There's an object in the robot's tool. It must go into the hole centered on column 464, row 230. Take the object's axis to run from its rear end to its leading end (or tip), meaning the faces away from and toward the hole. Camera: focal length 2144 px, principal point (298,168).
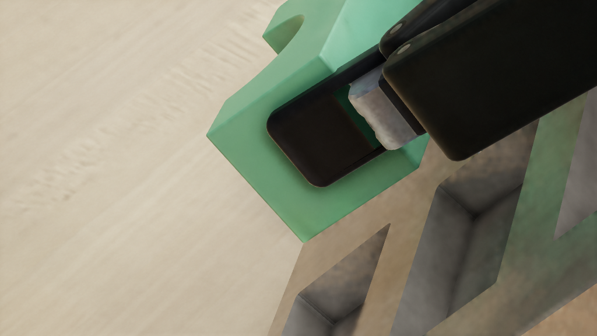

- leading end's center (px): (391,136)
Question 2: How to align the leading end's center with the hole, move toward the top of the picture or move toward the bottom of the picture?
down
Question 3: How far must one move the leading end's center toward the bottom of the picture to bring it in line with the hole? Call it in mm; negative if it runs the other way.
5.5
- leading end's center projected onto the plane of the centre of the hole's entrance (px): (453,191)
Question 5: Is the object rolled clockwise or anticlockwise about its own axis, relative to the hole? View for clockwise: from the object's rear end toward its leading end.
anticlockwise
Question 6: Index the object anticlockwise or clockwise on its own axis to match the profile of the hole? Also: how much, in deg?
4° clockwise
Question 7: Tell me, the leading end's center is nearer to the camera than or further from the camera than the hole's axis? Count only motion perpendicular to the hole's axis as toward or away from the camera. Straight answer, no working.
further
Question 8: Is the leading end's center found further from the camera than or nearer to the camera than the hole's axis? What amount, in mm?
28.9 mm further
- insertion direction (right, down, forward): [0.73, 0.64, 0.23]
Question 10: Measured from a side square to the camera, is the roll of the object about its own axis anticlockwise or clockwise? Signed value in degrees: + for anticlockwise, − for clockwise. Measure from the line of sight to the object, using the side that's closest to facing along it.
-27
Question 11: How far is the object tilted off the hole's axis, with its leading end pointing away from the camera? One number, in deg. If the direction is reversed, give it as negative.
0
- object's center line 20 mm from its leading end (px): (341,79)
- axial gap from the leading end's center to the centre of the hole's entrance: 22.3 mm
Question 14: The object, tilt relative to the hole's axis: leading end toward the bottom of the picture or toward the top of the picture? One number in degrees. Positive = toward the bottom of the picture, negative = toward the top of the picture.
6
